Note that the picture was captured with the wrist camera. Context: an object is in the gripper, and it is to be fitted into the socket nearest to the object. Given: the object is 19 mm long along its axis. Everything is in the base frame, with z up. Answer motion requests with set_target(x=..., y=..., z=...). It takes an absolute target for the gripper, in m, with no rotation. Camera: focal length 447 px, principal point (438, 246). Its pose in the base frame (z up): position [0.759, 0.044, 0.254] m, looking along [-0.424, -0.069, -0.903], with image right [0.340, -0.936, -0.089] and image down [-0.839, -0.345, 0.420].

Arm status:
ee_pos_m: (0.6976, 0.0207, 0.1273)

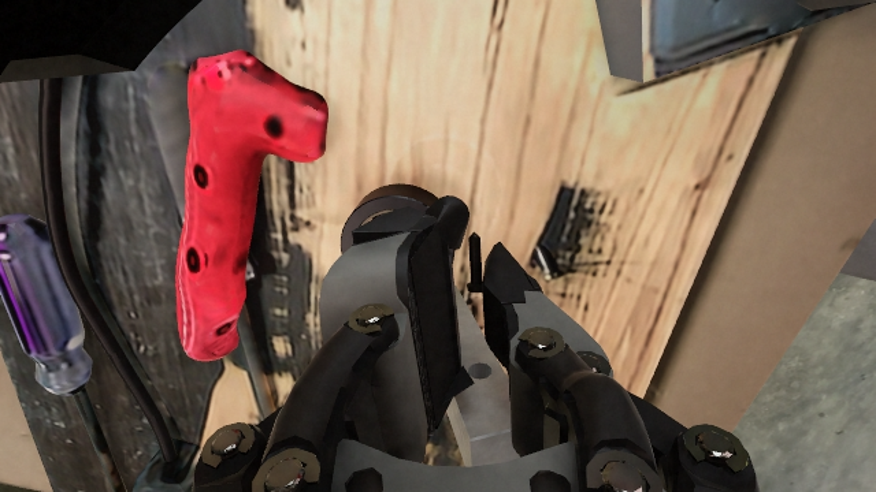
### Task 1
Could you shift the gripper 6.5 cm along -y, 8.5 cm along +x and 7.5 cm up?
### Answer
set_target(x=0.7826, y=-0.0443, z=0.2023)
